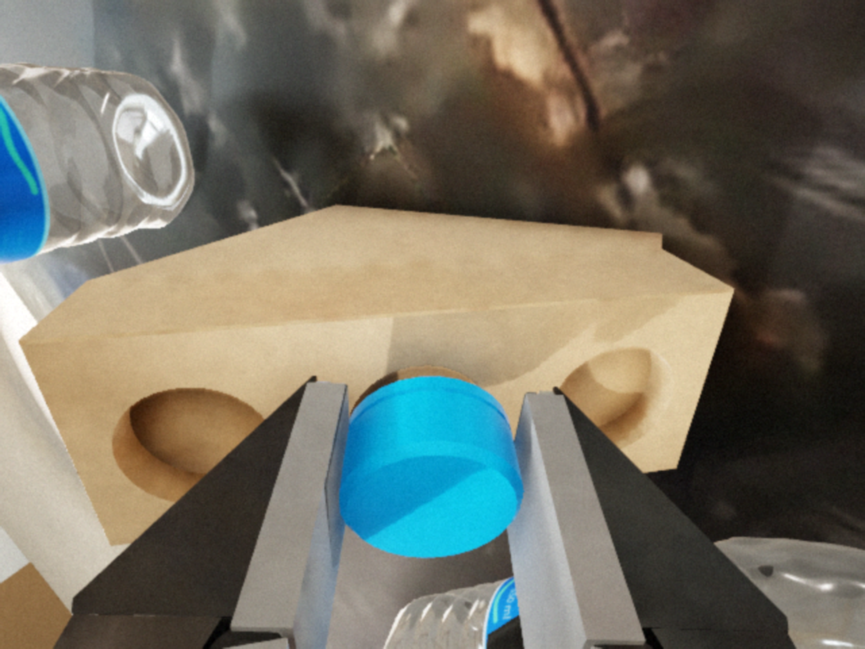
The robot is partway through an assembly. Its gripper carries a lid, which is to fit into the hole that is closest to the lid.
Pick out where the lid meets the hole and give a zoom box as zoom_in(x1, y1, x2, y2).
zoom_in(300, 220, 660, 580)
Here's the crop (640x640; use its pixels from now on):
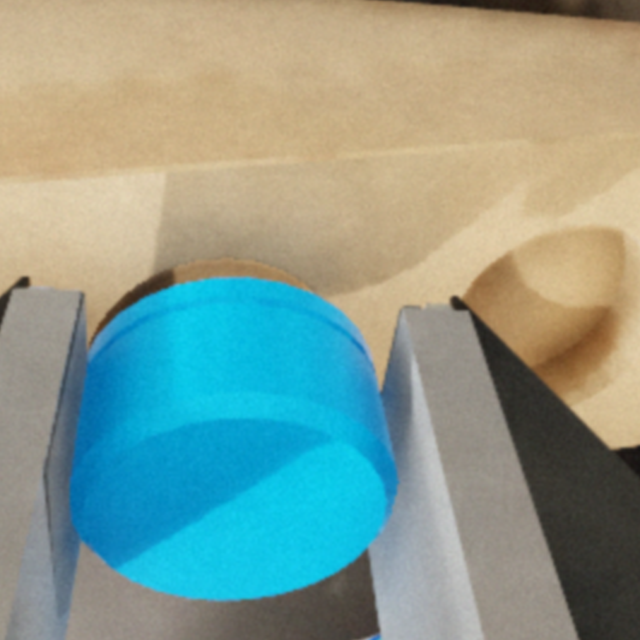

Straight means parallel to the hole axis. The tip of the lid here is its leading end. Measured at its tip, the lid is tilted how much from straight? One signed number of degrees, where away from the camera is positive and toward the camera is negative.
-6°

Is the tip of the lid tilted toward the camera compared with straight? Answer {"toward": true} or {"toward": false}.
{"toward": true}

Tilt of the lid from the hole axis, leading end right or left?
right

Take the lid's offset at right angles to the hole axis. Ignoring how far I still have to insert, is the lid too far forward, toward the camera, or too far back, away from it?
It's too far forward.

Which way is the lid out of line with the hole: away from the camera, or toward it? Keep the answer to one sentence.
It is out of line toward the camera.

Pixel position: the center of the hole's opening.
[212, 364]

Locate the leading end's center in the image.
[228, 384]

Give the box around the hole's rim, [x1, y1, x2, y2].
[85, 258, 334, 458]

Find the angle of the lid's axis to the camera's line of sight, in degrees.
48

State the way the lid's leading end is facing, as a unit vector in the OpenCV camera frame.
[-0.05, -0.58, 0.82]

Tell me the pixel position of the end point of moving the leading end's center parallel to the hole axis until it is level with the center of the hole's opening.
[207, 305]

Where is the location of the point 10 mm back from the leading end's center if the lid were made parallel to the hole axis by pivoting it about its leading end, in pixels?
[246, 455]

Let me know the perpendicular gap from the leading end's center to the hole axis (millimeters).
9.0
